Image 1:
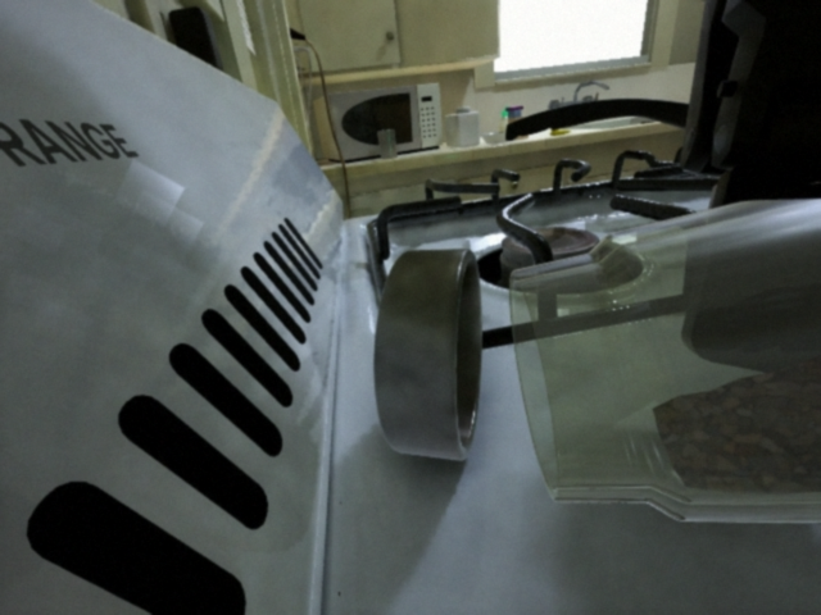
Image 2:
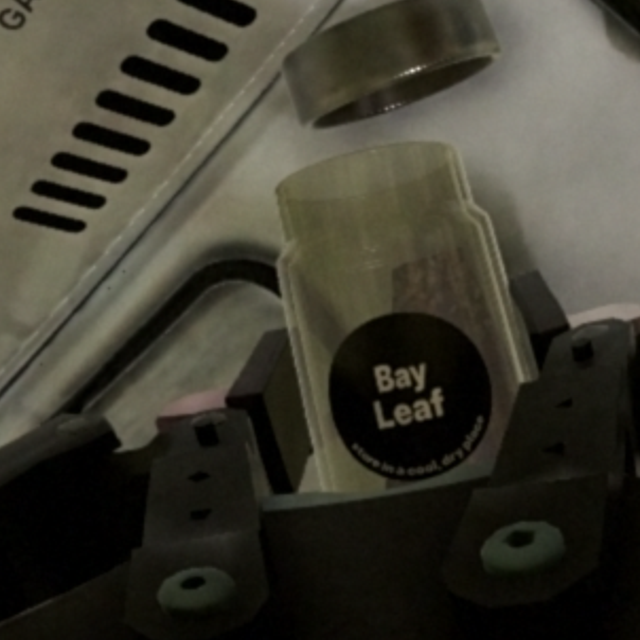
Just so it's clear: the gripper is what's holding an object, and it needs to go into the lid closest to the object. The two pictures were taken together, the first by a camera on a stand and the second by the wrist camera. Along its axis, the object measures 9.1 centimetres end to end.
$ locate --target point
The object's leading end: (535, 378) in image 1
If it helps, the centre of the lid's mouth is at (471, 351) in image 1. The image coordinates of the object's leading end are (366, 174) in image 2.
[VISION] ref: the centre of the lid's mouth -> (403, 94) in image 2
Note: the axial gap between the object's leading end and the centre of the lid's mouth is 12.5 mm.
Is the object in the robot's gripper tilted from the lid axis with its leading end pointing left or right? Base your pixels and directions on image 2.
Right

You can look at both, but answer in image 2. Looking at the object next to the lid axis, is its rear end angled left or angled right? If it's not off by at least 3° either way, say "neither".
Left

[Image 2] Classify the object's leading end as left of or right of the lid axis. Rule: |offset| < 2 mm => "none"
Left

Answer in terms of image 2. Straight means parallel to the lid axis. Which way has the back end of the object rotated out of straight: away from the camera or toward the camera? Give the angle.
Toward the camera, 12°

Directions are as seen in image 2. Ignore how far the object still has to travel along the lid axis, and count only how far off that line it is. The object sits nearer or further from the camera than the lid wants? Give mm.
Further, 2.5 mm.
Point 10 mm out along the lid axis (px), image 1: (520, 354)
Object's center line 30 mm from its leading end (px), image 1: (752, 352)
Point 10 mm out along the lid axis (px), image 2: (421, 140)
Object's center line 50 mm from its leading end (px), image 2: (424, 413)
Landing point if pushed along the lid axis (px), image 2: (346, 117)
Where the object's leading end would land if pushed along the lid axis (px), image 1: (462, 373)
